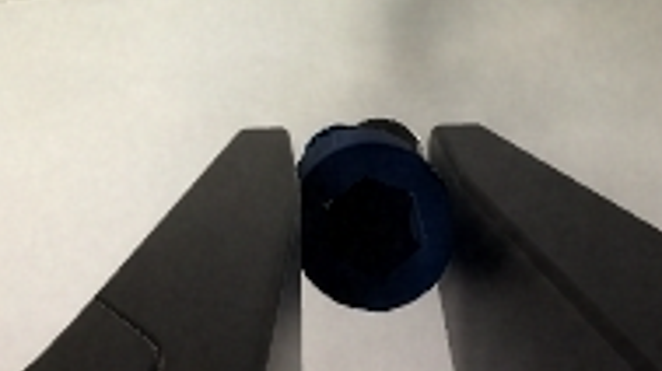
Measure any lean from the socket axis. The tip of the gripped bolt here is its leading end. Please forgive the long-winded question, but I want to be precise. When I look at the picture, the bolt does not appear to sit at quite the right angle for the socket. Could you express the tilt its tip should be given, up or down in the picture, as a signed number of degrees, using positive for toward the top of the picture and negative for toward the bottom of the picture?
+4°
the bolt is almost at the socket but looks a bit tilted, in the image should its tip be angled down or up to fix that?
its tip should be angled up.
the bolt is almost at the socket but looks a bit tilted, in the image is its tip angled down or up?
its tip is angled down.
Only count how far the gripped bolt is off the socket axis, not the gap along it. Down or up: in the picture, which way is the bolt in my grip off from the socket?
up
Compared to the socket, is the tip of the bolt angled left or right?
Left.
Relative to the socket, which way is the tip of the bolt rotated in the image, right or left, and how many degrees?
Left, 6 degrees
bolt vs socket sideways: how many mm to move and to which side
3.9 mm, right
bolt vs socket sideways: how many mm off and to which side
3.9 mm, left
